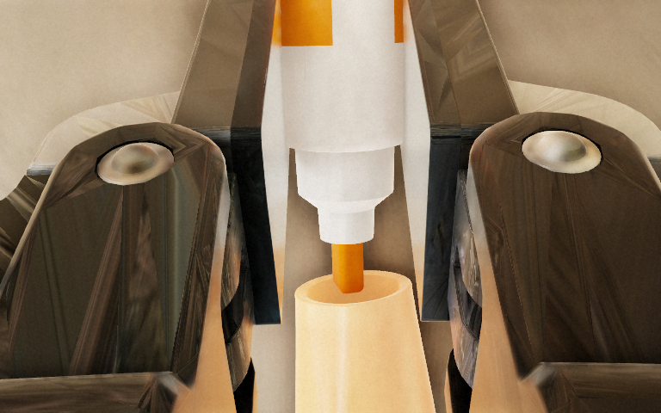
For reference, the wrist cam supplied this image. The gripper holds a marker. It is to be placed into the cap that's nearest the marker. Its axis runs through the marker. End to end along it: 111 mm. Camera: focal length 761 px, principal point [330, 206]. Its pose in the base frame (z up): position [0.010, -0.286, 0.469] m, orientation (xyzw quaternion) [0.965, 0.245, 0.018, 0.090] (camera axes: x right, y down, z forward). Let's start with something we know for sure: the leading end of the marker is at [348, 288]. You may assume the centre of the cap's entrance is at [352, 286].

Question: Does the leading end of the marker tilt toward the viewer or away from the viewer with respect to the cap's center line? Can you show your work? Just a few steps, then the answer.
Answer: If it were straight, the marker would be seen about 73° from end-on
It's seen about 70° from end-on
Its tail end leans 73 - 70 = 3° toward the viewer, so its leading end points away from the viewer
Answer: Away
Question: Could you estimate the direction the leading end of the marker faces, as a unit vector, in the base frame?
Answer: [0.50, -0.86, -0.05]
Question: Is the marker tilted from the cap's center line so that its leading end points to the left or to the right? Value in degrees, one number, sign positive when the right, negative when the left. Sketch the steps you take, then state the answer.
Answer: Leading end at [348, 288]
30 mm back along its center line: [342, 53]
If it were straight, that would be at [325, 54]
The difference has a component of 16.5 px to the right
At about 8.22 px/mm, that's 16.5 / 8.22 = 2.0 mm
Its tail end leans asin(2.0 / 30) = 4° that way, so its leading end points to the left
Answer: -4
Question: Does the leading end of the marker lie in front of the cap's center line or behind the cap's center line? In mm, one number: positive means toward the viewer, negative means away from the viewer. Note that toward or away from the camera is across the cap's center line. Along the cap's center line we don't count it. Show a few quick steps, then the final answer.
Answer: Leading end at [348, 288], cap at [352, 286]
Gap along the axis ≈ 0.7 mm
Pushed straight in, it lands at [348, 293]
Its miss has a component of 6.6 px toward the viewer
Scale that way ≈ 2.2 px/mm
Offset = 6.6 / 2.2 = 3.0 mm
Answer: +3.0
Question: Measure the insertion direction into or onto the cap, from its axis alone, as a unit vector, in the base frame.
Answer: [0.56, -0.83, 0.00]
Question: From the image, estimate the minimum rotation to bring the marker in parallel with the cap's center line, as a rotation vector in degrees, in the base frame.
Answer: [-3, -2, 4]
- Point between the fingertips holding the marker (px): [342, 44]
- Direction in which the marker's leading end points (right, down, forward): [0.03, 0.97, 0.23]
